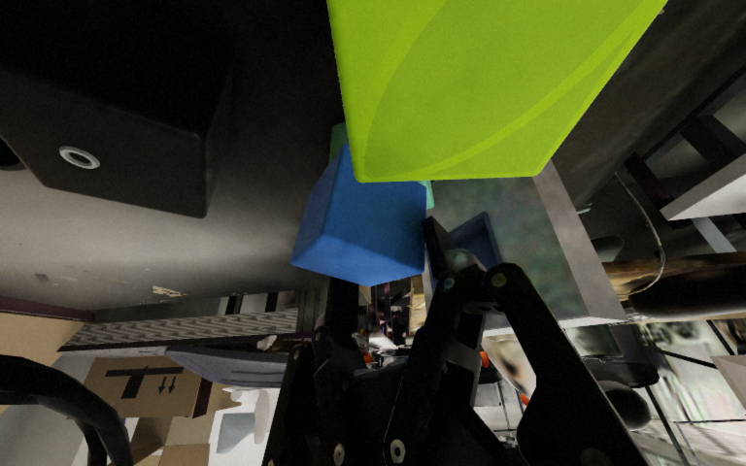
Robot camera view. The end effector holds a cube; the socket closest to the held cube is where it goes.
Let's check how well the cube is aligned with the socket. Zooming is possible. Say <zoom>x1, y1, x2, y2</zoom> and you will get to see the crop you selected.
<zoom>200, 50, 540, 390</zoom>
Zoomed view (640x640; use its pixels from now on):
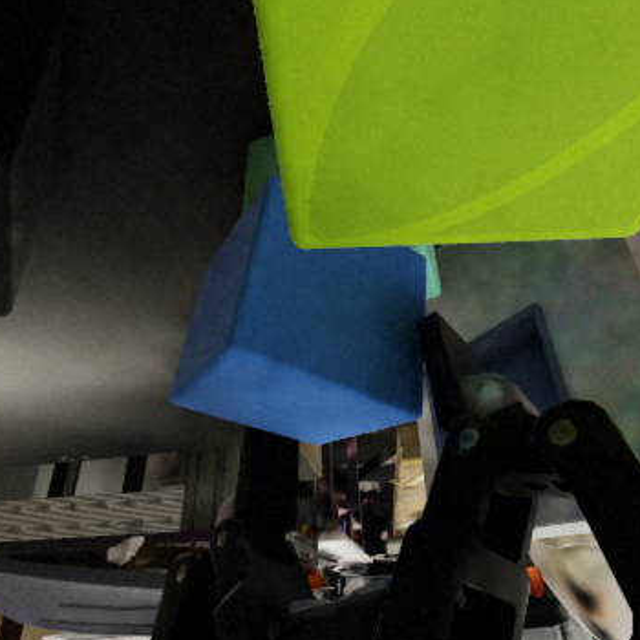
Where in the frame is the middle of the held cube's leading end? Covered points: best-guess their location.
x=370, y=358
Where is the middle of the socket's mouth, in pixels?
x=489, y=411
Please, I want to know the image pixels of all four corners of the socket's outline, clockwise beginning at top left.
x=430, y=372, x=536, y=310, x=580, y=470, x=447, y=500
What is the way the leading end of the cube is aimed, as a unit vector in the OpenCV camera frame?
[0.85, 0.33, 0.41]
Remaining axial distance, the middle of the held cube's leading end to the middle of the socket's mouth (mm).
59.8 mm
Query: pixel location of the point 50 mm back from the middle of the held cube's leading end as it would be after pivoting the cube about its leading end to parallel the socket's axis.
x=230, y=327
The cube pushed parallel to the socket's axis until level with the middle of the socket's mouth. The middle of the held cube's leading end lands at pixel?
x=496, y=385
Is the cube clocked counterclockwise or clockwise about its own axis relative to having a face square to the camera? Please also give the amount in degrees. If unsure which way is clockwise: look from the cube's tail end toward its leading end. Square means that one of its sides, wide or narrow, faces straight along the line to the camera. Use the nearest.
counterclockwise, 28.3 deg
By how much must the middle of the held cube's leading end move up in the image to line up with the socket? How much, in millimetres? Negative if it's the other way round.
-10.8
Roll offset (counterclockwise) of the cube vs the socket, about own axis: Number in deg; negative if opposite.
-6.3
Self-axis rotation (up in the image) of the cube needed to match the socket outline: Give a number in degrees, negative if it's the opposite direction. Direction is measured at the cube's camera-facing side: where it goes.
6.3
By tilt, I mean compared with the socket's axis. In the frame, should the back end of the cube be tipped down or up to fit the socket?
down
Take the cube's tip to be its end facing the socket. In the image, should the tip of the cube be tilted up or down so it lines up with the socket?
up
